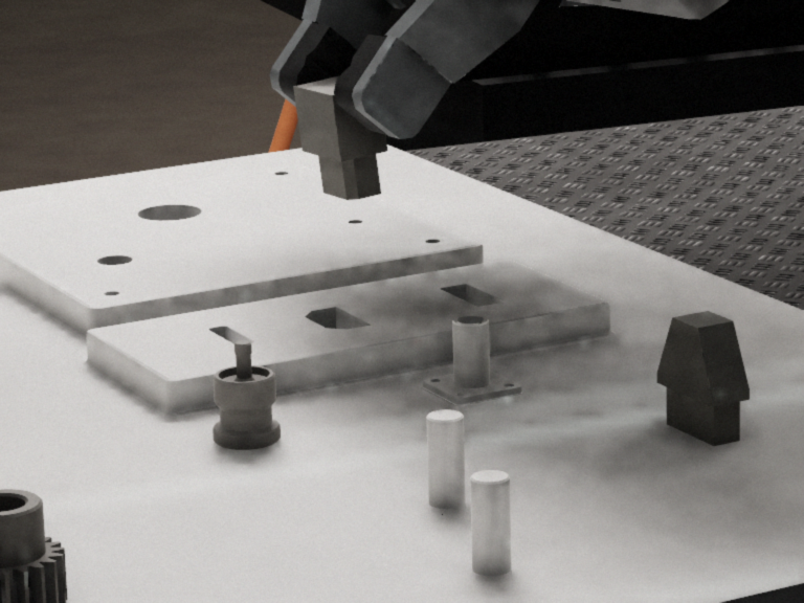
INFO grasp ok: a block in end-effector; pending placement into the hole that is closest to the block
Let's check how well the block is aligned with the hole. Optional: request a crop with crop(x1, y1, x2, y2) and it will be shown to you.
crop(180, 30, 510, 360)
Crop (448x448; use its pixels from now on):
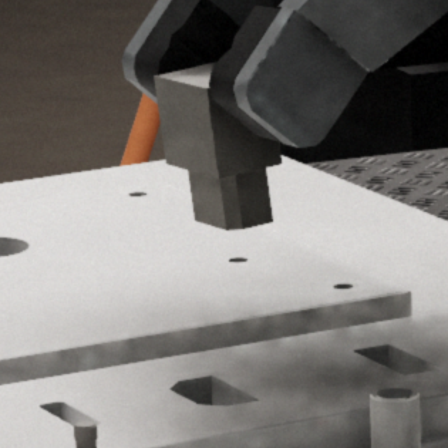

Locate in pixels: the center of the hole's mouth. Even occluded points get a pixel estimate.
[210, 391]

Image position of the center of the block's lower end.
[231, 220]

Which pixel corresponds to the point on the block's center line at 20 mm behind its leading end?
[216, 108]

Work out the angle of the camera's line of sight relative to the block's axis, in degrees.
78 degrees

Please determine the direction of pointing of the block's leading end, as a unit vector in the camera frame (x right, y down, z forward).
[0.13, 0.96, 0.25]

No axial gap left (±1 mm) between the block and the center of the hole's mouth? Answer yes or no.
no

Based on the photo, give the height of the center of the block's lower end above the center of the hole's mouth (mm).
30.9 mm

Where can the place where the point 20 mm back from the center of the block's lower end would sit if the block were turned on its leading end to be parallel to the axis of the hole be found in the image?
[227, 107]

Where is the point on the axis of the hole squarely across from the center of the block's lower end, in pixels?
[204, 220]

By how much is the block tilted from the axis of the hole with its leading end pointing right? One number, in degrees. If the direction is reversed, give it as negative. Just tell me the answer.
6

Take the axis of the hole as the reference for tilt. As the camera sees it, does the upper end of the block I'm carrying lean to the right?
No

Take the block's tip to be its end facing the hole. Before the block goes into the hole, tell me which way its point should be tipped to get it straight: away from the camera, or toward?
Away

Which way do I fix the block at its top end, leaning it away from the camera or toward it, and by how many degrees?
Toward the camera, 2°

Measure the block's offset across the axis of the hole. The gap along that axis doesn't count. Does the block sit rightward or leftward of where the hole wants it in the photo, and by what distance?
Rightward, 4.7 mm

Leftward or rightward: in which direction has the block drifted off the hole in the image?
Rightward
